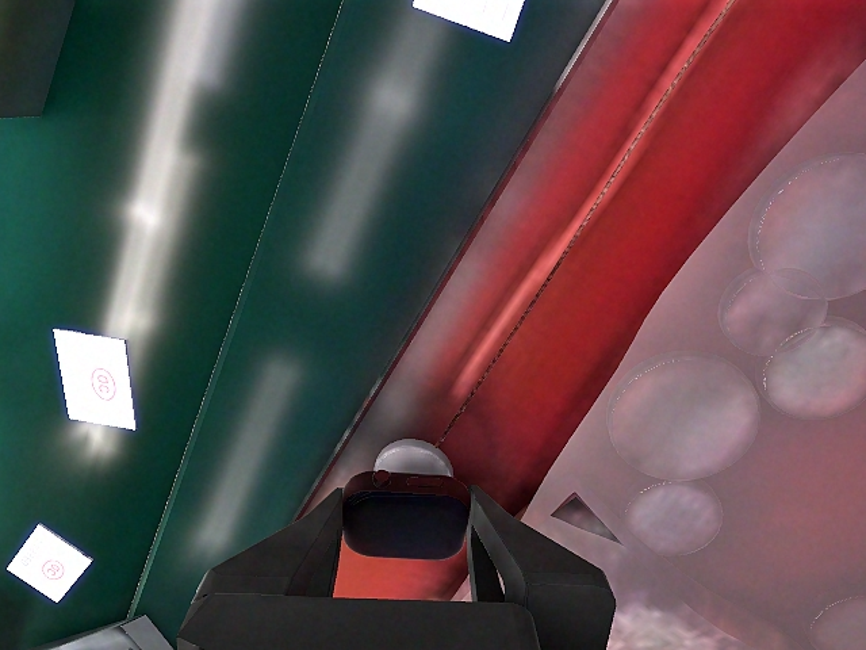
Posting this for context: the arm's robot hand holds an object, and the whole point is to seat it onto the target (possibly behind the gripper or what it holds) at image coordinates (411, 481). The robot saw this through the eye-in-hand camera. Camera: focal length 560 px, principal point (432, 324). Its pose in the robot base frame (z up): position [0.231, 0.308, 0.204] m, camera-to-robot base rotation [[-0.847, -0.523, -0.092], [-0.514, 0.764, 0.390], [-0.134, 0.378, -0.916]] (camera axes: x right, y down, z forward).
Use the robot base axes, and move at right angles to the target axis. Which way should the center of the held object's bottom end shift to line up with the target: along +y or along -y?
-y
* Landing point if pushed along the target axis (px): (410, 485)

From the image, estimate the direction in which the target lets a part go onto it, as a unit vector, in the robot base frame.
[0.00, 0.00, -1.00]
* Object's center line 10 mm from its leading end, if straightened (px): (401, 521)
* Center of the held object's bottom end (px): (406, 502)
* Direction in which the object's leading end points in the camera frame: [0.02, -0.60, 0.80]

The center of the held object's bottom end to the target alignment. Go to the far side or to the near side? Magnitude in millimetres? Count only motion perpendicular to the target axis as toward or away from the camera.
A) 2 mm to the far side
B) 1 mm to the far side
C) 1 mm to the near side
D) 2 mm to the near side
D

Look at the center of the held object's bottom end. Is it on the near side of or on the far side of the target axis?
Far side

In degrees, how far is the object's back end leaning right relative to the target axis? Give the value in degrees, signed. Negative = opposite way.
9

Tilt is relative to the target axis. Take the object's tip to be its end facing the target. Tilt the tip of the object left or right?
Right

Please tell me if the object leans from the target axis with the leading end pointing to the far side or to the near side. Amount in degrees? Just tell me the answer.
13 degrees to the near side
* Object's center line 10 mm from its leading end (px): (404, 526)
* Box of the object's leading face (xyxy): [349, 465, 467, 534]
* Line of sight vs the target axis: 39 degrees

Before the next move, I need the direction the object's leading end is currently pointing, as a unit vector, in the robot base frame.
[0.22, -0.15, -0.96]
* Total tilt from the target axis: 16 degrees
